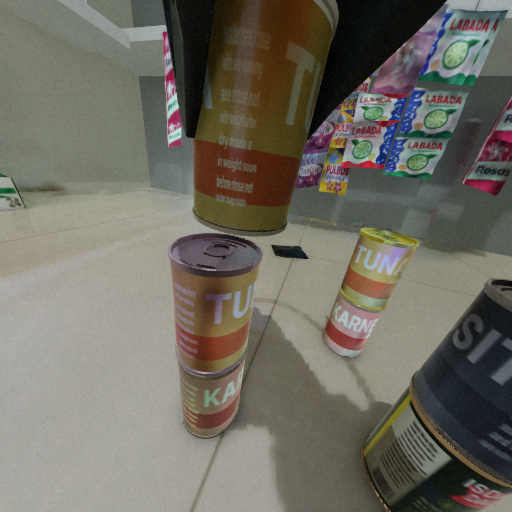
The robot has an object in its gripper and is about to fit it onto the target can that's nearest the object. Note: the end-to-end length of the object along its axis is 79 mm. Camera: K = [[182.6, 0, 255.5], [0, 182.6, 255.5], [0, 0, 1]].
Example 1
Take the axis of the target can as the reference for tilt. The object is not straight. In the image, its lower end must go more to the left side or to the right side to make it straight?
right
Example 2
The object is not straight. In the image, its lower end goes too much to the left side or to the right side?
left
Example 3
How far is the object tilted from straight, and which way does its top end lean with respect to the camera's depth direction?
5 degrees, top end toward the camera
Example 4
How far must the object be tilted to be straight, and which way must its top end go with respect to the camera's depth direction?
5 degrees, top end away from the camera
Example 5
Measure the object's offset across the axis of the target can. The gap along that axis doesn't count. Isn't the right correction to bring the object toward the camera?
Yes
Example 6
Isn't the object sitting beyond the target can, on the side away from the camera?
Yes
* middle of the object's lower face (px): (241, 217)
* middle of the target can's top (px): (217, 247)
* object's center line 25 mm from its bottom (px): (246, 170)
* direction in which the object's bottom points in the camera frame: [-0.16, 0.86, 0.49]
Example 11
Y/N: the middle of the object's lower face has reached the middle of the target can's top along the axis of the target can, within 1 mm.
no
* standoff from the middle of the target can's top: 17.9 mm
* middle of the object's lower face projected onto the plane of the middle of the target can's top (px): (238, 245)
